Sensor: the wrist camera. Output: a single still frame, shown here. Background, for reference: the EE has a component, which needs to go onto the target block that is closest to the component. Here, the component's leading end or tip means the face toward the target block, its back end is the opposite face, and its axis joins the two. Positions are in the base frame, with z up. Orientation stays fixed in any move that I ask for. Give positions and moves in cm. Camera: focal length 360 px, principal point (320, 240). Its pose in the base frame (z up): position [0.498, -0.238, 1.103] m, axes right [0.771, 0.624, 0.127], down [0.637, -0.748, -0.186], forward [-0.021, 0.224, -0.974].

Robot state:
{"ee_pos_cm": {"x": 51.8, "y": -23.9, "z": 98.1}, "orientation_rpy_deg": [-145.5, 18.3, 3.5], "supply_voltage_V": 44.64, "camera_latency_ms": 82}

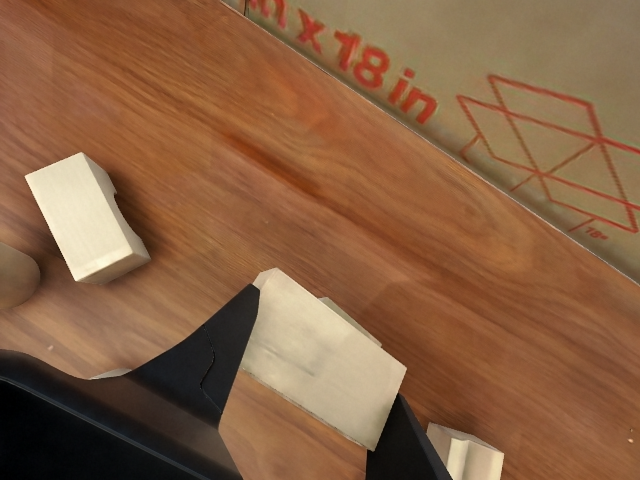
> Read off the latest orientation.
[-145.5, 18.3, 3.5]
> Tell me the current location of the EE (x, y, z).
{"x": 51.8, "y": -23.9, "z": 98.1}
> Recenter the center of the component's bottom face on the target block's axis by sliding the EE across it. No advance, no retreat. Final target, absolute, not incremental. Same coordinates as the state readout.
{"x": 52.6, "y": -23.1, "z": 98.1}
